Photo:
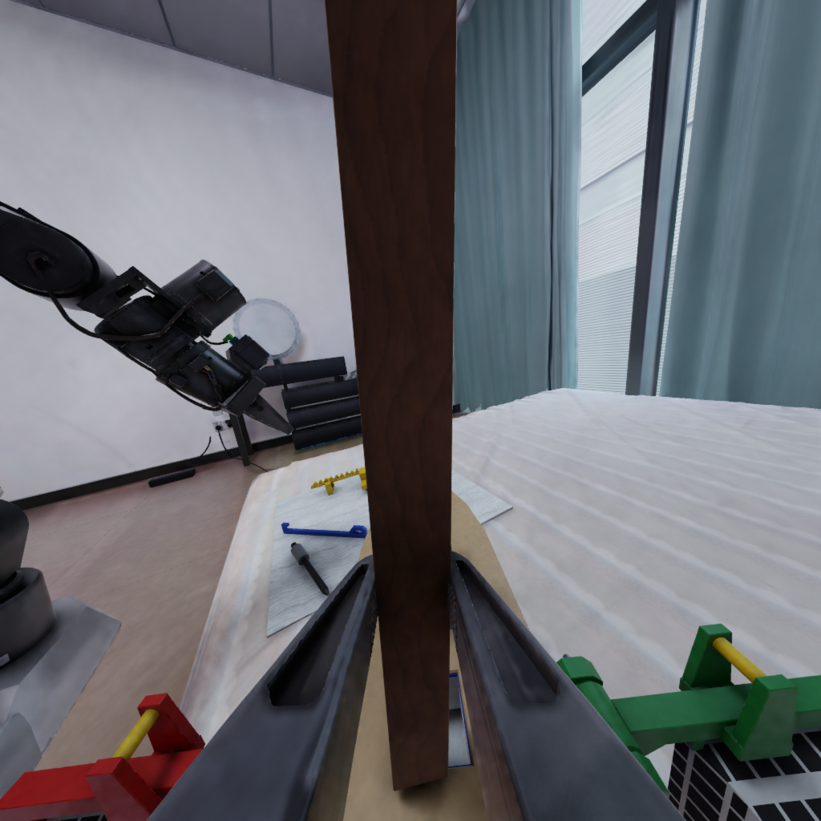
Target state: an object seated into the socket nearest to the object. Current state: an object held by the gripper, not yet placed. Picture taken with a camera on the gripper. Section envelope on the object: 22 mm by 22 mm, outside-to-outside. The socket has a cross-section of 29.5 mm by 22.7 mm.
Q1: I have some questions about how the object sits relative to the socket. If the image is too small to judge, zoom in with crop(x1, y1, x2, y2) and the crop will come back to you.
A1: crop(210, 521, 510, 821)
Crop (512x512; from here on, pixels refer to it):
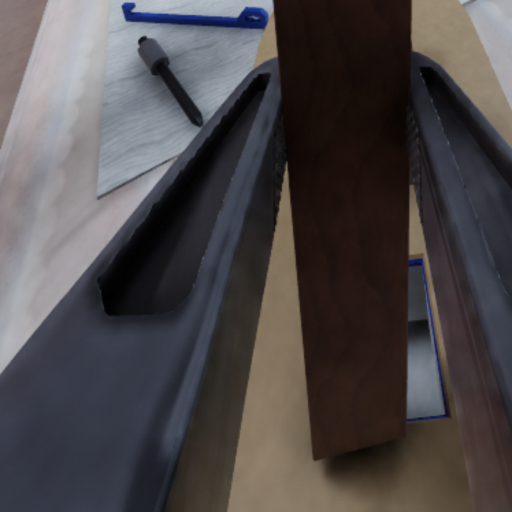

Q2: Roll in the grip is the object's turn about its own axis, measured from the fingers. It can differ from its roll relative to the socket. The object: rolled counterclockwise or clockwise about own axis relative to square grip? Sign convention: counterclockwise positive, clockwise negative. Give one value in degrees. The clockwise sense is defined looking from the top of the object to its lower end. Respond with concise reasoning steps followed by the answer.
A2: Across its lower end, its midline runs from (310, 389) to (393, 369)
Square in the fingers, that would run from (310, 380) to (394, 378)
So it's rolled about 8° counterclockwise
Answer: 8

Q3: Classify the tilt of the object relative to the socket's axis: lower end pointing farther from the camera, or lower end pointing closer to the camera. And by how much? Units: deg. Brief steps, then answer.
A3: Lower end at (352, 379)
50 mm back along its center line: (347, 241)
If it were straight, that would be at (325, 236)
The difference has a component of 11.5 px closer to the camera
At about 5.24 px/mm, that's 11.5 / 5.24 = 2.2 mm
Its top leans asin(2.2 / 50) = 3° that way, so its lower end points farther from the camera
Answer: farther, 3°

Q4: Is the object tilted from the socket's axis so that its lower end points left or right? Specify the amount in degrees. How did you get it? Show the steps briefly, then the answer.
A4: Lower end at (352, 379)
50 mm back along its center line: (347, 241)
If it were straight, that would be at (325, 236)
The difference has a component of 20.9 px right
At about 4.51 px/mm, that's 20.9 / 4.51 = 4.6 mm
Its top leans asin(4.6 / 50) = 5° that way, so its lower end points left
Answer: left, 5°

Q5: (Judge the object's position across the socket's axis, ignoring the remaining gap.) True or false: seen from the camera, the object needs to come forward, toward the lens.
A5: False

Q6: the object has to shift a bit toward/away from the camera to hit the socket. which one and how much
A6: away, 7.6 mm

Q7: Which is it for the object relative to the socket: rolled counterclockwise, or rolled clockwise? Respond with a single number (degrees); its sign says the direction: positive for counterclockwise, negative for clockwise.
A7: 7

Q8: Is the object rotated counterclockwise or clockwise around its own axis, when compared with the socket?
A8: counterclockwise

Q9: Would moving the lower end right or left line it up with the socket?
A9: right

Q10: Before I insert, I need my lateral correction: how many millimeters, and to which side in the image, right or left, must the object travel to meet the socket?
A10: 12.3 mm, right
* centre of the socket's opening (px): (391, 330)
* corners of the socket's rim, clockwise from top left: (347, 263), (423, 254), (449, 416), (350, 428)
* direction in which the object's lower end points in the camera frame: [0.03, 0.97, 0.26]
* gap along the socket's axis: 3.1 mm
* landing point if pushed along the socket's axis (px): (354, 387)
